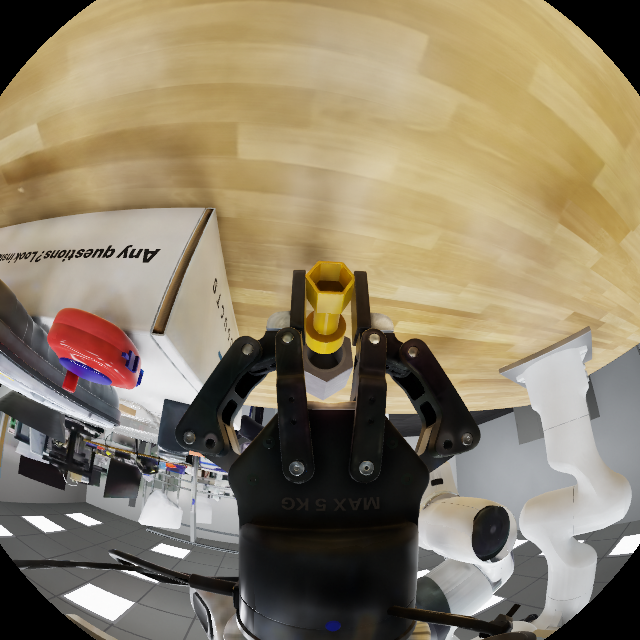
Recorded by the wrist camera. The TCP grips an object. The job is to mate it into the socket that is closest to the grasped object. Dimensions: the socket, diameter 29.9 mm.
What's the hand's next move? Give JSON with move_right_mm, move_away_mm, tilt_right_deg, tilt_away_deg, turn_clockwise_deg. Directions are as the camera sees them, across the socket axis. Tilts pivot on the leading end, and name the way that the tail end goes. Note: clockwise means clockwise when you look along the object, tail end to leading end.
{"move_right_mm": 2.2, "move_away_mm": 0.5, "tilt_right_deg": 0, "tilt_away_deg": -2, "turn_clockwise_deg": 0}
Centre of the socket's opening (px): (325, 352)
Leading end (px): (324, 337)
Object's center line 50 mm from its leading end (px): (329, 294)
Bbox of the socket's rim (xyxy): [307, 337, 342, 369]
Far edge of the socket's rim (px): (327, 337)
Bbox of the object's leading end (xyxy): [304, 320, 343, 354]
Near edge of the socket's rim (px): (322, 369)
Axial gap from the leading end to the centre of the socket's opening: 28 mm
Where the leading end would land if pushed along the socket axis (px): (322, 352)
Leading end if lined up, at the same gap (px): (327, 336)
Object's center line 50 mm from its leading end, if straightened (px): (329, 296)
